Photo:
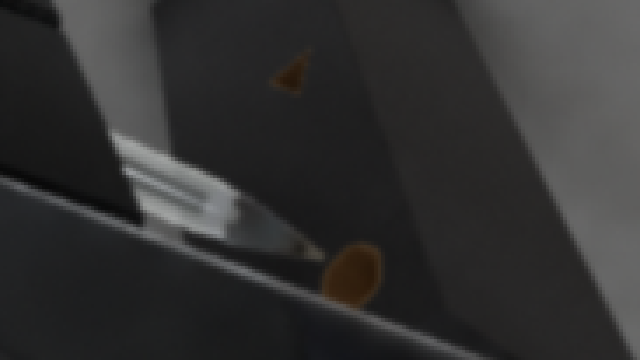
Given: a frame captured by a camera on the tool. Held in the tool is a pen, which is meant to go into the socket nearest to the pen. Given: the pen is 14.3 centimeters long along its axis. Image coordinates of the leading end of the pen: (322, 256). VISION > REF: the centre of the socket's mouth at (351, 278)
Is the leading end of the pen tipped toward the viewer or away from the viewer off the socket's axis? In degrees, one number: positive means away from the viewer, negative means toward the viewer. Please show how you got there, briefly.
If it were straight, the pen would be seen about 55° from end-on
It's seen about 62° from end-on
Its tail end leans 62 - 55 = 7° away from the viewer, so its leading end points toward the viewer
So: -7
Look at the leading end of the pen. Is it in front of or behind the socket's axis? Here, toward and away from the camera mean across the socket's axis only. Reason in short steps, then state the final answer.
Leading end at (322, 256), socket at (351, 278)
Gap along the axis ≈ 2.2 mm
Pushed straight in, it lands at (334, 265)
Its miss has a component of 21.4 px away from the viewer
Scale that way ≈ 5.09 px/mm
Offset = 21.4 / 5.09 = 4.2 mm
So: behind
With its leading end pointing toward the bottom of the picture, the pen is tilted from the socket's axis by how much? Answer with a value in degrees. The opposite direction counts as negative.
-10
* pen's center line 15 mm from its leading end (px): (218, 211)
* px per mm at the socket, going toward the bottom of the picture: 7.8
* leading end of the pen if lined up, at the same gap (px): (338, 269)
